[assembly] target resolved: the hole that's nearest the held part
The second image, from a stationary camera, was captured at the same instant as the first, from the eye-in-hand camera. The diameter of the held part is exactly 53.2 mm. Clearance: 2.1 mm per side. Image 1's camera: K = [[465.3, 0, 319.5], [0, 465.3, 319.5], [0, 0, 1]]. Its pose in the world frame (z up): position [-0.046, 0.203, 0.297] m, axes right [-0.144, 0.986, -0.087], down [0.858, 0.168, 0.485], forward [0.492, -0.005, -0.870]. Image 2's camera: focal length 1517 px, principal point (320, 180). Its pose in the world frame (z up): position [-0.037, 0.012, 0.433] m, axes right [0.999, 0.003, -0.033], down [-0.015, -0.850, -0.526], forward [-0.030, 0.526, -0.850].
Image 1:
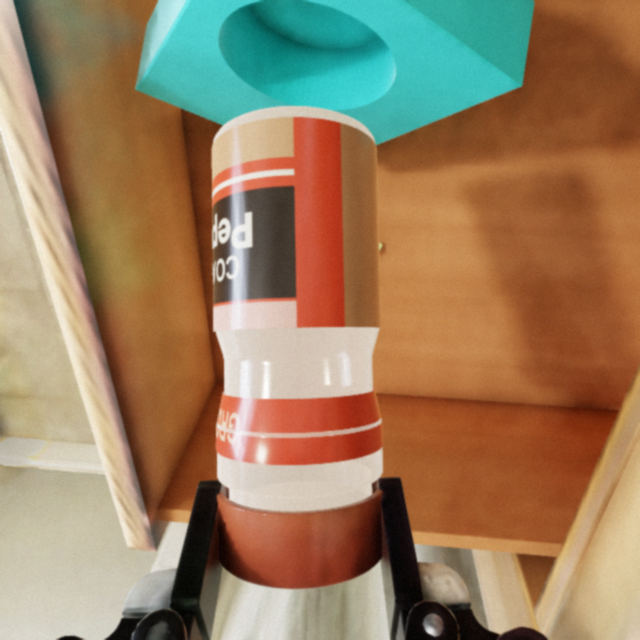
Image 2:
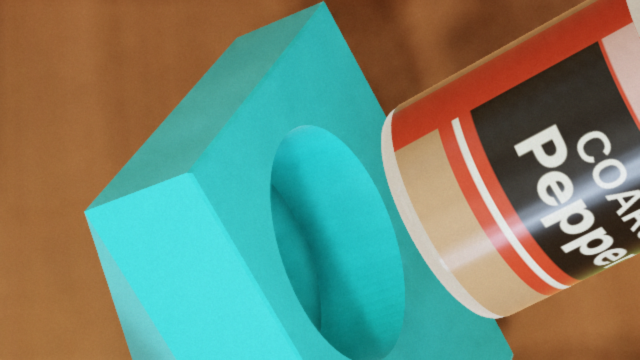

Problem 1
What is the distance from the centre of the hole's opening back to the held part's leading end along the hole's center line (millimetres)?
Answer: 25
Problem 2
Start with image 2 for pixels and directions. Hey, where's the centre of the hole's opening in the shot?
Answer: (341, 242)
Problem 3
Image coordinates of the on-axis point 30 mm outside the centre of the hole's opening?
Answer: (454, 205)
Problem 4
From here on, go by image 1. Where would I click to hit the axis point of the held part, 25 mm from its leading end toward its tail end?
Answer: (296, 217)
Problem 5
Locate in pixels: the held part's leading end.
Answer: (294, 141)
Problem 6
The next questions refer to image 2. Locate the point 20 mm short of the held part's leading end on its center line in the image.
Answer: (515, 177)
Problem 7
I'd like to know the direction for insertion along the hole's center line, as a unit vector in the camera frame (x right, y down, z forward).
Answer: [-0.83, 0.30, 0.47]
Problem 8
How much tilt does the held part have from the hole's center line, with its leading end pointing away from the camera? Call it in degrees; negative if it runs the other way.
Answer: -5
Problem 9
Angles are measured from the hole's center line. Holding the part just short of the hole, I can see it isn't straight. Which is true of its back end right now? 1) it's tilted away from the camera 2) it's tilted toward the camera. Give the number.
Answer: 1
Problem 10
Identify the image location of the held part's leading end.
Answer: (439, 217)
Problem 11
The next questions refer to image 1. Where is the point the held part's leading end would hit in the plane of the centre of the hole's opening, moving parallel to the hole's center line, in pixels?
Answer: (306, 68)
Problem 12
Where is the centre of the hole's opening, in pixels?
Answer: (307, 64)
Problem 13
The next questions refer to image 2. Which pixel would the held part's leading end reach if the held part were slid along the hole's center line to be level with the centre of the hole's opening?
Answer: (347, 247)
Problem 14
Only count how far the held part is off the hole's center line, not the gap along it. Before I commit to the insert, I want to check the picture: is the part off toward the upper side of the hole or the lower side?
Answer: It's off toward the lower side in the picture.
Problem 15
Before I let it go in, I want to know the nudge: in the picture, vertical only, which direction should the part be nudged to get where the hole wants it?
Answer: Up
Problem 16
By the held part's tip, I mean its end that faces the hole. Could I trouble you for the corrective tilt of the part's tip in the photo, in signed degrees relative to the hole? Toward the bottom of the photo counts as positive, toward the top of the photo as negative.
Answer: -9°
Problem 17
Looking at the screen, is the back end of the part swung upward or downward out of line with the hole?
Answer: upward
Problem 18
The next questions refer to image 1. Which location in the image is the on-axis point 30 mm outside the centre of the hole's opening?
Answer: (292, 154)
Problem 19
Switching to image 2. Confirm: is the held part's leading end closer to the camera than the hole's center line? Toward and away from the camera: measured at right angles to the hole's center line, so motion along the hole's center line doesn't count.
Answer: no
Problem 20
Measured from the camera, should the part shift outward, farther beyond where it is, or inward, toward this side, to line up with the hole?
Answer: Inward
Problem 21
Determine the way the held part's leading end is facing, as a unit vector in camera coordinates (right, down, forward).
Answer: [-0.81, 0.45, 0.37]
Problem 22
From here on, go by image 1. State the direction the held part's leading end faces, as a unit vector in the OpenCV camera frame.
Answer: [-0.02, -1.00, 0.05]
